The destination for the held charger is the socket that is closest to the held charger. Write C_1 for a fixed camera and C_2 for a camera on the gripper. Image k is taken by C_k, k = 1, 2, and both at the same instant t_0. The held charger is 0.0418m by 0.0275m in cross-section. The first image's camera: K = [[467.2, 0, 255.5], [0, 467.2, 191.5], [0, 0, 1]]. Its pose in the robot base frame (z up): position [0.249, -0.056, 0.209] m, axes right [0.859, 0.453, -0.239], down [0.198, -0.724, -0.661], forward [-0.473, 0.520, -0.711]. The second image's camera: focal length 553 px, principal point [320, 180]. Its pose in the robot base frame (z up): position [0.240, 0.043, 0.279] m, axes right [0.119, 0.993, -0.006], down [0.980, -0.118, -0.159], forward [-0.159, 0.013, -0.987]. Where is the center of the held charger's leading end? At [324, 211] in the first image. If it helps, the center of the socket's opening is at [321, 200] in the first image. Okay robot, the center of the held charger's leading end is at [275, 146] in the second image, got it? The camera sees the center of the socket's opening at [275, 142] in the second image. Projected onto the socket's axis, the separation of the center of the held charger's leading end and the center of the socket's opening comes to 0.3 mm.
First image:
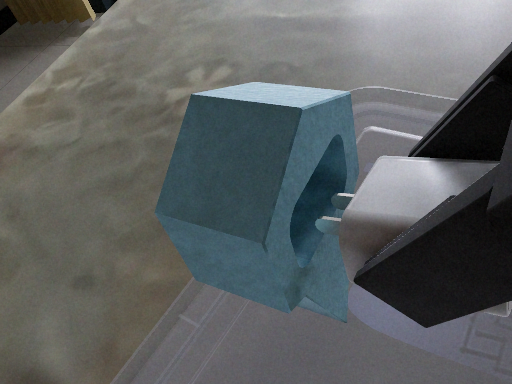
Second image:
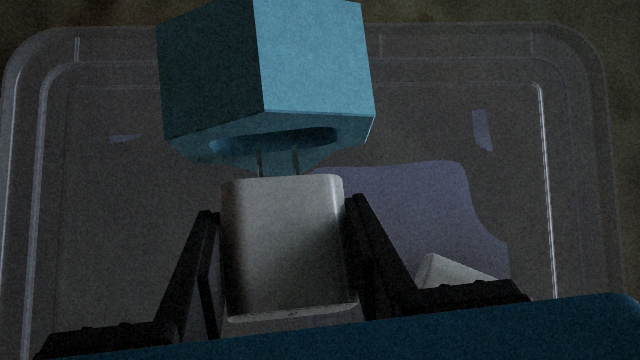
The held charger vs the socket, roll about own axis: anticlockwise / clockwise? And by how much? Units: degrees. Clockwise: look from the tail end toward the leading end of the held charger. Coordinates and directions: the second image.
9.7° clockwise
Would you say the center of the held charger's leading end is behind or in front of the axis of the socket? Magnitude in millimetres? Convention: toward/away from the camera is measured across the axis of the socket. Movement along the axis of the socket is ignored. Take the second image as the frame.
6 mm behind
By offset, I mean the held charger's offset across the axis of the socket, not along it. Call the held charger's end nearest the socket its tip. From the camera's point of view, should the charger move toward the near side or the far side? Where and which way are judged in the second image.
Toward the near side.
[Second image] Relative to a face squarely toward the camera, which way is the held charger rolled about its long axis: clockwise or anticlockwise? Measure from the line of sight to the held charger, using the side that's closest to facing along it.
Clockwise
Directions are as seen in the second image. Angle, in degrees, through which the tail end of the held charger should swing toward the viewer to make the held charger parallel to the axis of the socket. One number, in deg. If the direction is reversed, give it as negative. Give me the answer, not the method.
-9.1
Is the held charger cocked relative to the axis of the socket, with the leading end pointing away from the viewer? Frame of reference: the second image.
Yes
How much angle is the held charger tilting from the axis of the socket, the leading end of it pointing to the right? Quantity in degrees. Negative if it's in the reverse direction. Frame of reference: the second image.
0.5
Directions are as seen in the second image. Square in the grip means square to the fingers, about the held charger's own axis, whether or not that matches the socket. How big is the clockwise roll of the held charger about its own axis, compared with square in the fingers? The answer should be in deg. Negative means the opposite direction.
7.9
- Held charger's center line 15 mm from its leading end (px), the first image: [366, 217]
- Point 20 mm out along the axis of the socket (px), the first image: [381, 213]
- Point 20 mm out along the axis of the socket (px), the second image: [281, 199]
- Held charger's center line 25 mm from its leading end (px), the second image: [282, 214]
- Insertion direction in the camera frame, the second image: [-0.12, -0.98, 0.16]
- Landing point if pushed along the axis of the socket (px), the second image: [275, 146]
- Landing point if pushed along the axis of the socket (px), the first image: [323, 211]
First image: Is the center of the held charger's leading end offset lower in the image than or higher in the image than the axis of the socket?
Lower
